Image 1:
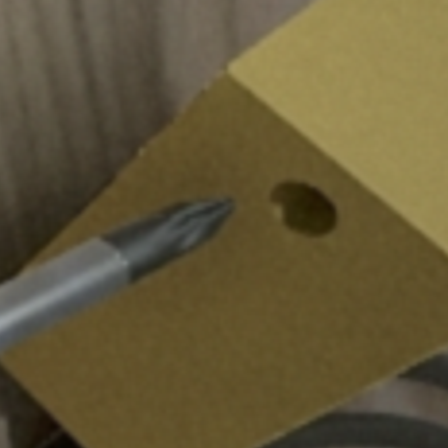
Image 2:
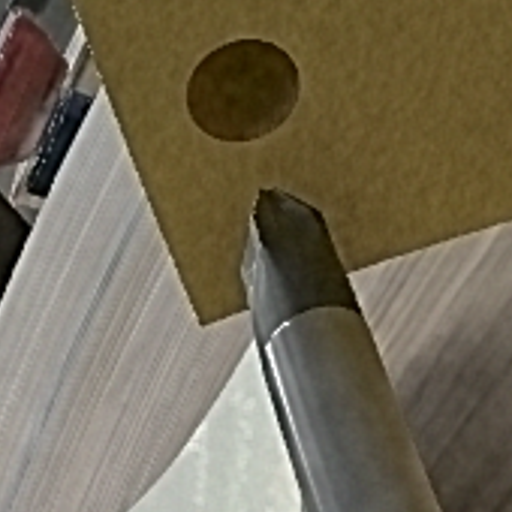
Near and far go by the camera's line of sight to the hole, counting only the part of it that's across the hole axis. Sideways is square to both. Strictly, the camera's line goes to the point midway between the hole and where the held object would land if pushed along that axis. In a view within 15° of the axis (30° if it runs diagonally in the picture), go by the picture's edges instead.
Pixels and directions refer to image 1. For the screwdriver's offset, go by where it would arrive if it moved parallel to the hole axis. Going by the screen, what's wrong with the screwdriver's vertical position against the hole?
It's high
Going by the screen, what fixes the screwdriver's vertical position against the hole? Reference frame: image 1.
Bring it lower
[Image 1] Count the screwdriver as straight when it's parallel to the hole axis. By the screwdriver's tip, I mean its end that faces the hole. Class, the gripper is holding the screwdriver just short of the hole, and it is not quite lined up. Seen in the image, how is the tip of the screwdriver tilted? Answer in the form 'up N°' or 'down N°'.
down 10°
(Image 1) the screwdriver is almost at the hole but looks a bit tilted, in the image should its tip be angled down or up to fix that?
its tip should be angled up.
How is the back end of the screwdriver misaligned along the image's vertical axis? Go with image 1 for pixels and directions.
Tilted up
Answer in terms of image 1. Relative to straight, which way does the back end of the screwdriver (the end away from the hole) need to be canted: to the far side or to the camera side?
Camera side
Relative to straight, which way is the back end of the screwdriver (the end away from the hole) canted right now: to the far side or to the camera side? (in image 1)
Far side
